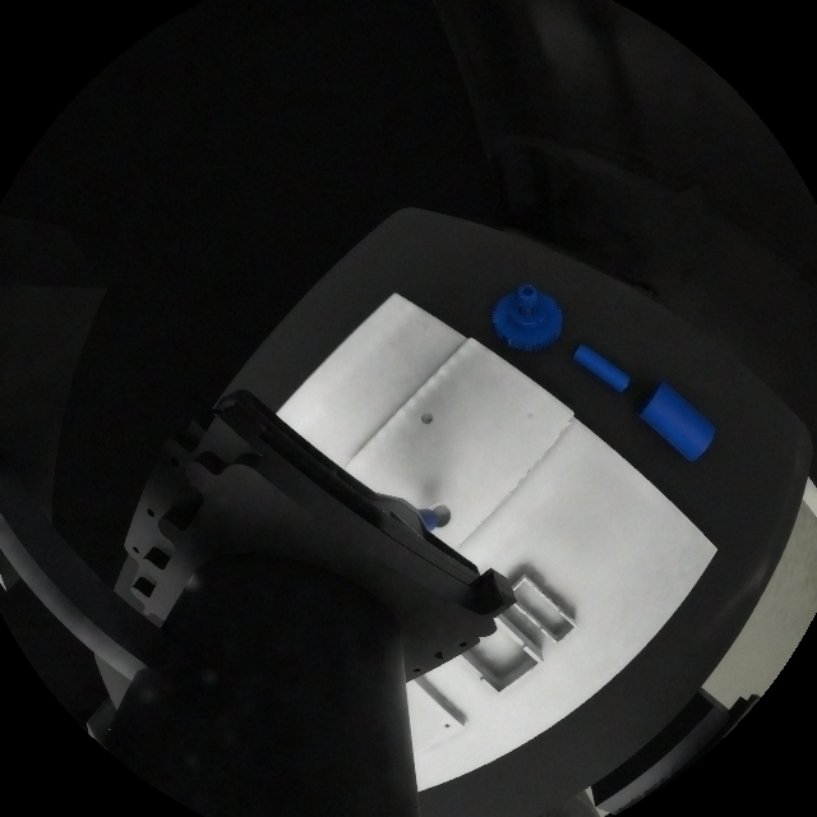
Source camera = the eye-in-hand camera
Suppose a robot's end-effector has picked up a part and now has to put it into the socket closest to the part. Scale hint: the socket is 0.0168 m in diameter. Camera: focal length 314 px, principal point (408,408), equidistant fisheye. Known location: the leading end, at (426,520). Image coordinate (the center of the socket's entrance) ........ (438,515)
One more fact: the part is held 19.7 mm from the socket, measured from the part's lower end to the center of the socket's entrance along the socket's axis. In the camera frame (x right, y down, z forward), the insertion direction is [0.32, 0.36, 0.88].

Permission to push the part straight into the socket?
No. Tilt the part's back end 8° right and 5° up in the image, pivoting on its leading end. Shift the part 3.7 mm right and 4.0 mm up in the image. Then guide it straight in.
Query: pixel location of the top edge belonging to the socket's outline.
(438,503)
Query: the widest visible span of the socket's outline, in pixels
24 px
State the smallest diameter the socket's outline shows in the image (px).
23 px
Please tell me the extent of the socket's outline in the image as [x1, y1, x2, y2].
[426, 503, 450, 527]
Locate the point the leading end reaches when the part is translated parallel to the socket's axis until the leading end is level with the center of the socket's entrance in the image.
(433,521)
